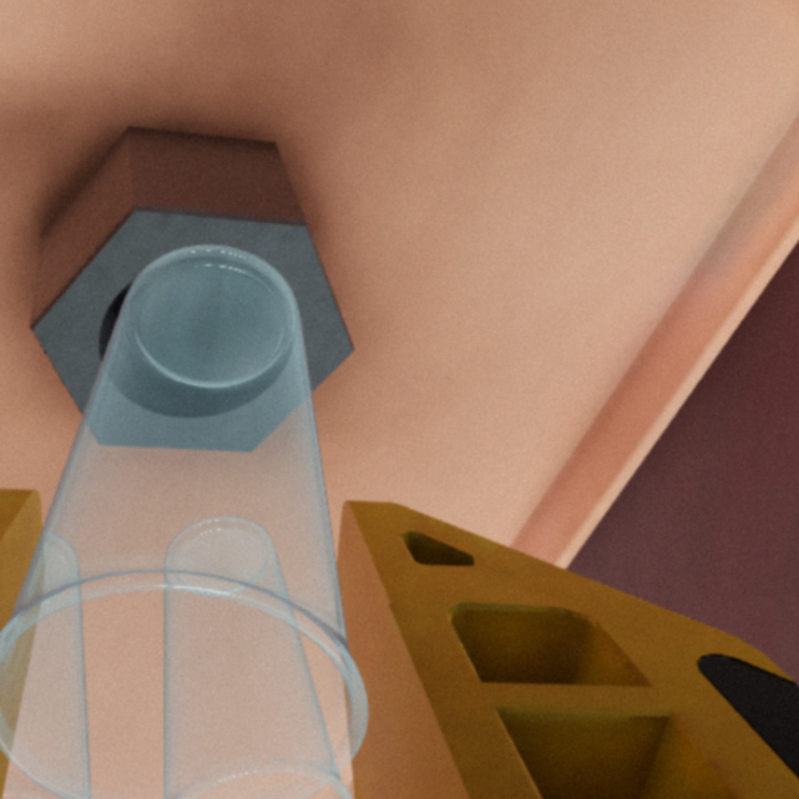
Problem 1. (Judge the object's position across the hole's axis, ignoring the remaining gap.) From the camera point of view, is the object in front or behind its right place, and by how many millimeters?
In front, 11.0 mm
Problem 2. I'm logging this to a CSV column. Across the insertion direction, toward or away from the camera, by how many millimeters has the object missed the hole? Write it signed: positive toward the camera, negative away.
11.0
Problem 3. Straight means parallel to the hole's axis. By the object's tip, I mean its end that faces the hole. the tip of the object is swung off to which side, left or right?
right
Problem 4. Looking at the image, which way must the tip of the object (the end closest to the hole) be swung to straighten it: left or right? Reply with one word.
left
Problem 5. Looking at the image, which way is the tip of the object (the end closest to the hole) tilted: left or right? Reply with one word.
right
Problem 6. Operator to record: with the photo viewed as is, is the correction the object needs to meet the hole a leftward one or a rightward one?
Leftward
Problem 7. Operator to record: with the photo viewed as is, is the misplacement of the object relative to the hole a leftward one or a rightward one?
Rightward
